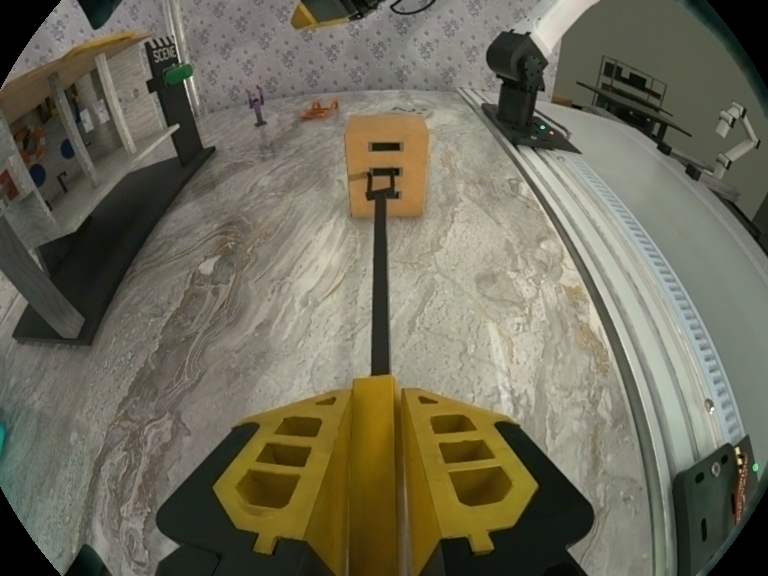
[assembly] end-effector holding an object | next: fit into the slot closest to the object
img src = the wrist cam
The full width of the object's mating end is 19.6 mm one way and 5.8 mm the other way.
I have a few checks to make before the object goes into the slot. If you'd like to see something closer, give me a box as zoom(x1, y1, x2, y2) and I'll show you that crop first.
zoom(330, 160, 430, 260)
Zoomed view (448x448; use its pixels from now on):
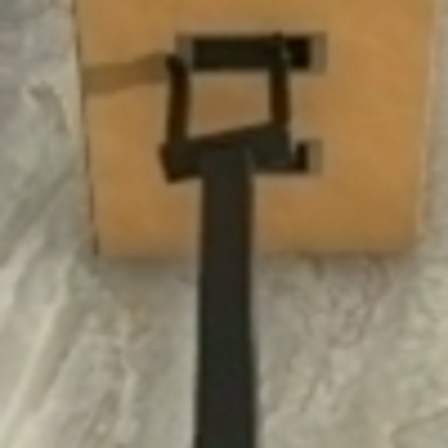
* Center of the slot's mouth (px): (250, 53)
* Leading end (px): (227, 55)
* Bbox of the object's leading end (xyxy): [165, 29, 288, 82]
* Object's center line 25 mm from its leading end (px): (227, 127)
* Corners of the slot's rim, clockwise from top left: (189, 37), (312, 36), (311, 70), (190, 71)
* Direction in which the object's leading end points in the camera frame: [-0.01, -0.75, 0.66]
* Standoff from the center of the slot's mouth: 0.5 mm
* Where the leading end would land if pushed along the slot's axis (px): (227, 54)
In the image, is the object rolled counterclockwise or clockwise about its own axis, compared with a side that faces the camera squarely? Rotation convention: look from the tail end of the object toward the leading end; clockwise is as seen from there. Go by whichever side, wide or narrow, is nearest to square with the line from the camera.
Counterclockwise
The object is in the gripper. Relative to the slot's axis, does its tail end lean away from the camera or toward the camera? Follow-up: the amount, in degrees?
1 deg toward
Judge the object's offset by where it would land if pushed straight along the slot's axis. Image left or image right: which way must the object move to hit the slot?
Image right
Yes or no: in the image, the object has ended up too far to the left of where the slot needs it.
Yes
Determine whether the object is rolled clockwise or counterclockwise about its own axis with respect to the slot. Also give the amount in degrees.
12 deg counterclockwise
